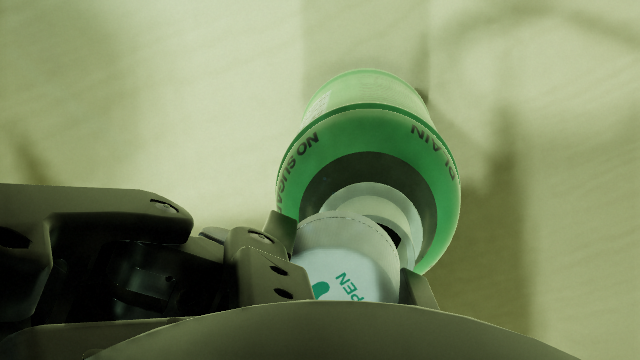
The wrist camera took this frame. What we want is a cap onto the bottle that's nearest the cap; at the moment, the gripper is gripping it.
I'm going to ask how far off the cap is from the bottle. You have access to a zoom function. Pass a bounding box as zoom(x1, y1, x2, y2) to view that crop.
zoom(210, 110, 460, 360)
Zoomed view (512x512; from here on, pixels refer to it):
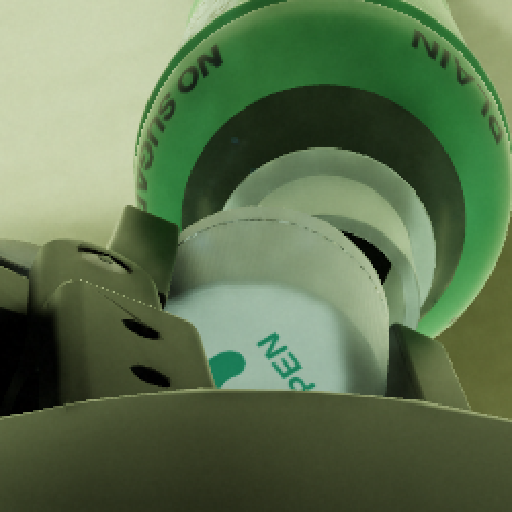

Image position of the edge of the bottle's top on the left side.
(229, 302)

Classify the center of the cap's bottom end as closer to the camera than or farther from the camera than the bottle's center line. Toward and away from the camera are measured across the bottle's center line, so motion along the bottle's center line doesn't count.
Closer

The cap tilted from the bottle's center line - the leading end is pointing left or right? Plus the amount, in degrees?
2 deg right

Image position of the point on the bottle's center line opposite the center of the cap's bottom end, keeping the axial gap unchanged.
(326, 344)

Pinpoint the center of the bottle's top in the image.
(325, 305)

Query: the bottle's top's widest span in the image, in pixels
191

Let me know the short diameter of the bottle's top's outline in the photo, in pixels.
178

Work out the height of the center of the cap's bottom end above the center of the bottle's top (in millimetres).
13.5

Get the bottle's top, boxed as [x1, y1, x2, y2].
[230, 214, 420, 393]

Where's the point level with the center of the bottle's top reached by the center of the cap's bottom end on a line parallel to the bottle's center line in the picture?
(267, 283)

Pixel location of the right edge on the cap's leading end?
(388, 327)

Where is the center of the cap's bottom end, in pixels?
(264, 320)

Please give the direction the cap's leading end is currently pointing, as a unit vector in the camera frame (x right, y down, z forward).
[0.10, -0.32, 0.94]

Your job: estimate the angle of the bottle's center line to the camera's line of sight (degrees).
21

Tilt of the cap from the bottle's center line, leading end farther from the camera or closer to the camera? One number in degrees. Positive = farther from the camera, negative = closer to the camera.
-5

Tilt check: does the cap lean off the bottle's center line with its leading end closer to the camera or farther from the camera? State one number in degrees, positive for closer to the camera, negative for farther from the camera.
5
